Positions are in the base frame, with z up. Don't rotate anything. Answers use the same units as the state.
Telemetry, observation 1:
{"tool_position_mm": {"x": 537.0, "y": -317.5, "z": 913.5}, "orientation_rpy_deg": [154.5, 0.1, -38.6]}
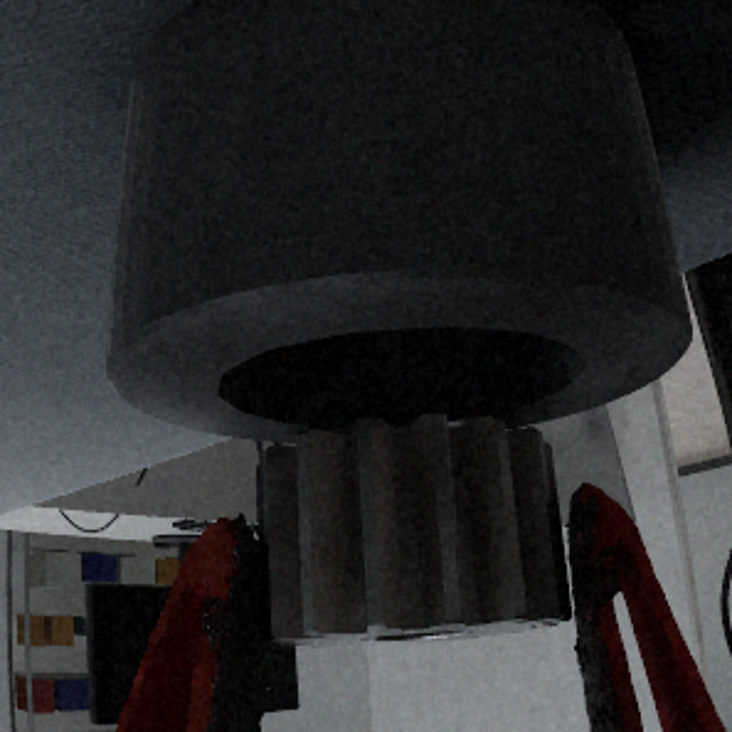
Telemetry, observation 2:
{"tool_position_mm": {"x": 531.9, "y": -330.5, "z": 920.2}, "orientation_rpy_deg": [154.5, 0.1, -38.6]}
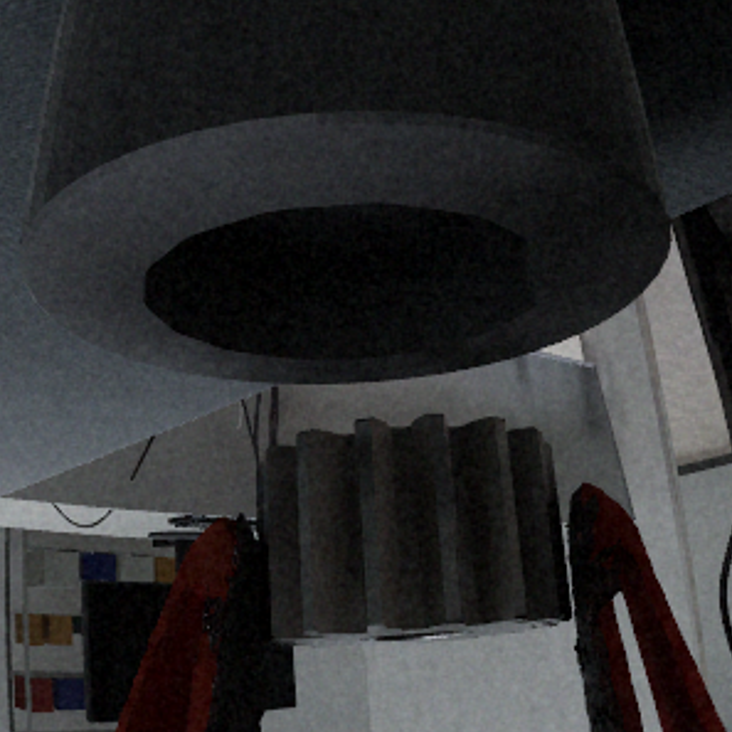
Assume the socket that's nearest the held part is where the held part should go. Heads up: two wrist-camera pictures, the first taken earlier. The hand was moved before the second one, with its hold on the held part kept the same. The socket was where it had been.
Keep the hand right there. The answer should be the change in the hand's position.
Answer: {"x": 0.0, "y": 0.0, "z": 0.0}
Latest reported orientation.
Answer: [154.5, 0.1, -38.6]
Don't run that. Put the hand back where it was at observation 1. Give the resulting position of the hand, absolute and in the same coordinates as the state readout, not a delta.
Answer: {"x": 537.0, "y": -317.5, "z": 913.5}
